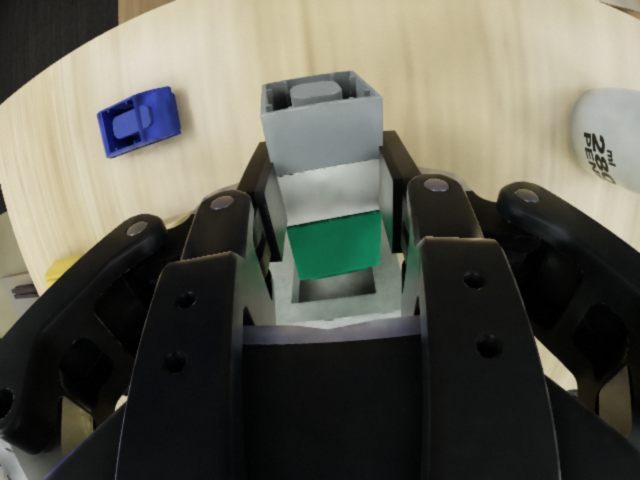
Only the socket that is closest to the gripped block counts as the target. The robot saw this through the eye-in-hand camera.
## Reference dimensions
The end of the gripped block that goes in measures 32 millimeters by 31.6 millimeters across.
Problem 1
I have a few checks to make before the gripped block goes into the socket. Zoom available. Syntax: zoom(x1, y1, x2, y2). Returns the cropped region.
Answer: zoom(170, 0, 510, 340)
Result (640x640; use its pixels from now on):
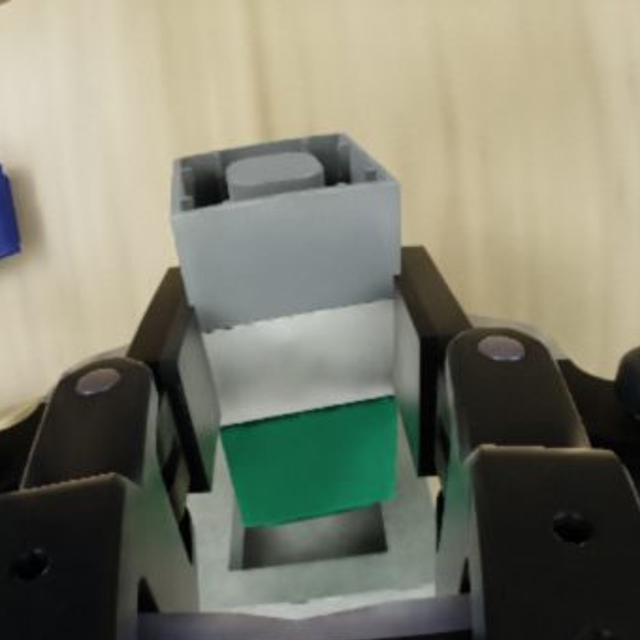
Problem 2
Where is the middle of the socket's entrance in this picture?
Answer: x=305, y=500
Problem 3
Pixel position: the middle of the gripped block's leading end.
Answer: x=308, y=474
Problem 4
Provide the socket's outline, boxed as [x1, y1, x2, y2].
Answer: [228, 438, 390, 571]
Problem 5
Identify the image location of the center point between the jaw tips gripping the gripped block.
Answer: x=301, y=303
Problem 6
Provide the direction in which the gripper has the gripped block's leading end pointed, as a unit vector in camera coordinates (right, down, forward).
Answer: [0.11, 0.71, 0.70]
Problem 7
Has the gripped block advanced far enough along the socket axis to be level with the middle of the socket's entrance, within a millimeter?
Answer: No
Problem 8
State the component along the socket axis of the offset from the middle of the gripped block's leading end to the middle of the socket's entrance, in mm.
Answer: 7
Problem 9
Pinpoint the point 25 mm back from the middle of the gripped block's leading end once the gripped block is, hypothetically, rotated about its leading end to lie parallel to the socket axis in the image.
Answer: x=287, y=389
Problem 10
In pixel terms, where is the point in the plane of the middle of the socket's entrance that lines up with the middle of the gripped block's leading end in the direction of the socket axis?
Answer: x=313, y=493
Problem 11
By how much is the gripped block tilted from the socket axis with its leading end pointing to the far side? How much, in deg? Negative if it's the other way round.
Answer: 1.0
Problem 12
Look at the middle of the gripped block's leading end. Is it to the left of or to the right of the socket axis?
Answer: Right
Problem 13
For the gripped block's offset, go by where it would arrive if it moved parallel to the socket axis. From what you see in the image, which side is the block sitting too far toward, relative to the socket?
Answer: The right
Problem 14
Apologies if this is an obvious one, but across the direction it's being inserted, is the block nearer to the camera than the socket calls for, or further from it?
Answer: further
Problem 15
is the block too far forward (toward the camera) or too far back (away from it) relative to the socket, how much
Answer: too far back, 1 mm
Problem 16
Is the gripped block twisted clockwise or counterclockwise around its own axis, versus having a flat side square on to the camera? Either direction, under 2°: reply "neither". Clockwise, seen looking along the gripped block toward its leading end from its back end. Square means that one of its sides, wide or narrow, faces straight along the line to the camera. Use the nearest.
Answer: Counterclockwise
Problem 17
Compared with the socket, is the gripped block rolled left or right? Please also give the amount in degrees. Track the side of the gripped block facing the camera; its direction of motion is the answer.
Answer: 8.7° right
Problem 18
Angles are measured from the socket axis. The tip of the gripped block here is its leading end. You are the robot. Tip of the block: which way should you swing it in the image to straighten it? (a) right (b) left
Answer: a
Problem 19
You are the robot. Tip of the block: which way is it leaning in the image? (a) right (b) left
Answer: b
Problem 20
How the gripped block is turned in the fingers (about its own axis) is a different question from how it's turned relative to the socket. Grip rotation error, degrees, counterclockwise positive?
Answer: +9.1°
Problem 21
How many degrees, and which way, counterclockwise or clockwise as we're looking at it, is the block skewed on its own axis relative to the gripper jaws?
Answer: 9.1 degrees counterclockwise
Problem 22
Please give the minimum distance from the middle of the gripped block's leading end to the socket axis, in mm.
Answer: 3
